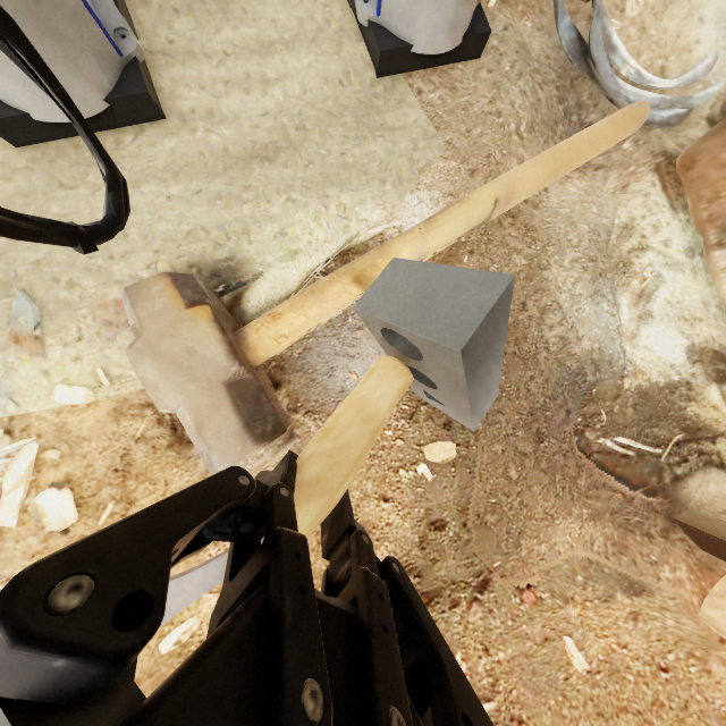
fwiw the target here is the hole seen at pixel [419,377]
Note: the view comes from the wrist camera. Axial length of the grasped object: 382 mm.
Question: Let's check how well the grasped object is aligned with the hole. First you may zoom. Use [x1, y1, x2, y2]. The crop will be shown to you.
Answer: [270, 250, 510, 490]
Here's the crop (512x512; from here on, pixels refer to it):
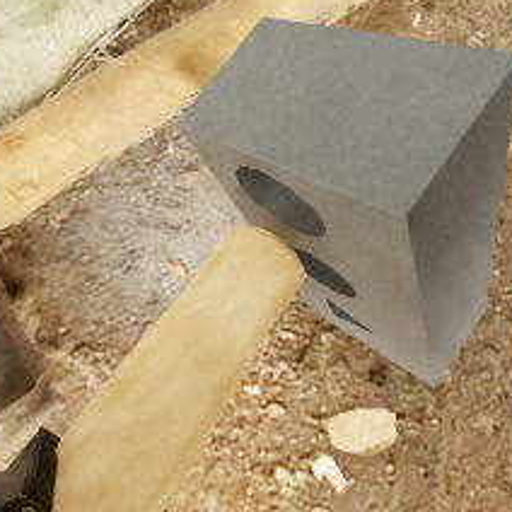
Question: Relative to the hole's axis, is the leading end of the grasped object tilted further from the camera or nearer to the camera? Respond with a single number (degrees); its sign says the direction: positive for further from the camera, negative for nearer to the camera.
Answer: +12
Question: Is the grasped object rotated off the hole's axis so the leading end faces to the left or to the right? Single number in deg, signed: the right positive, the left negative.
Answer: -3
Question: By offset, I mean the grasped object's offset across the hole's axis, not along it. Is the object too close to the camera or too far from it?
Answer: Too close
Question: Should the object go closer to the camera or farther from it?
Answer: Farther
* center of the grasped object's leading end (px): (268, 250)
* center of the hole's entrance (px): (318, 271)
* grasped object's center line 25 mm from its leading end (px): (230, 306)
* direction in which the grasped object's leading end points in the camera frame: [0.58, -0.75, 0.32]
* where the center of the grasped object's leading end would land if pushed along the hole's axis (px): (284, 230)
